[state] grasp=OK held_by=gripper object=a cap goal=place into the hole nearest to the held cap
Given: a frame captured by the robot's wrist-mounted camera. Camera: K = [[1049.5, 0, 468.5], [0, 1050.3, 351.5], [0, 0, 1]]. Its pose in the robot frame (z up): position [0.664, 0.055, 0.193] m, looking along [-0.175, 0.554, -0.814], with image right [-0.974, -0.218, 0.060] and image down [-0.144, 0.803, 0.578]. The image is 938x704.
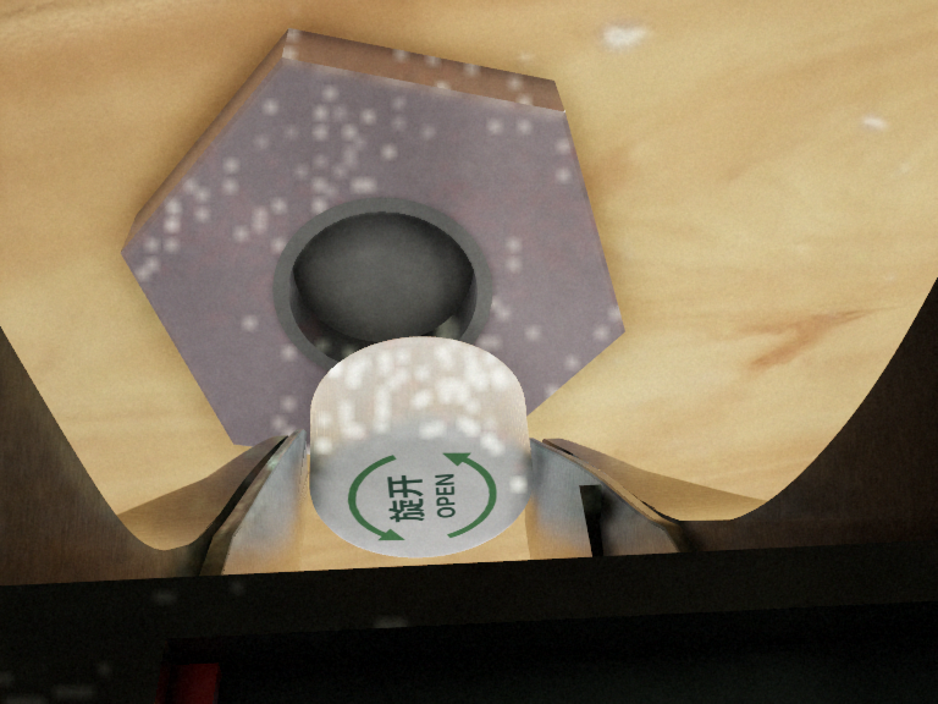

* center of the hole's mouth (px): (383, 295)
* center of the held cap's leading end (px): (418, 413)
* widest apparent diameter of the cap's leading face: 214 px
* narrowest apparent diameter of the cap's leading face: 144 px
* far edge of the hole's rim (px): (385, 371)
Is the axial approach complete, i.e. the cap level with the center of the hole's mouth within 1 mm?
no
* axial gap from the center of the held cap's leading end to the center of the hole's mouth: 32 mm
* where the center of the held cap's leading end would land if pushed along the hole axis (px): (414, 292)
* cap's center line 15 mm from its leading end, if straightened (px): (421, 485)
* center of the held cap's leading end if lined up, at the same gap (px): (382, 417)
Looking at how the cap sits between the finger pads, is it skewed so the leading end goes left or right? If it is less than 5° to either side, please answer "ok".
ok
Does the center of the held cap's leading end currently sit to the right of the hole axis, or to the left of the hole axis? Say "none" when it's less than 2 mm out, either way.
right
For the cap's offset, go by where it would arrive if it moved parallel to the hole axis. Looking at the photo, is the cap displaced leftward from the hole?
No
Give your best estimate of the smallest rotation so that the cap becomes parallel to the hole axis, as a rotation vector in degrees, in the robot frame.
[8, 3, 0]
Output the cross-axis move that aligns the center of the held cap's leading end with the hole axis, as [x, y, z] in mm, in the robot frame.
[5.0, 1.6, 0.0]
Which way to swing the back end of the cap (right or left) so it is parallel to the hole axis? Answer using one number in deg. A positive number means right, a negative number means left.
-1
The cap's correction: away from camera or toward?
Away from the camera.
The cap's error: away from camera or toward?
Toward the camera.
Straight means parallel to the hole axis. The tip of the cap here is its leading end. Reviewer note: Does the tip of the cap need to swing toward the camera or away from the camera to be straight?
The tip needs to swing 9° away from the camera.
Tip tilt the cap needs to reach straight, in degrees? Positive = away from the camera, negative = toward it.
+9°
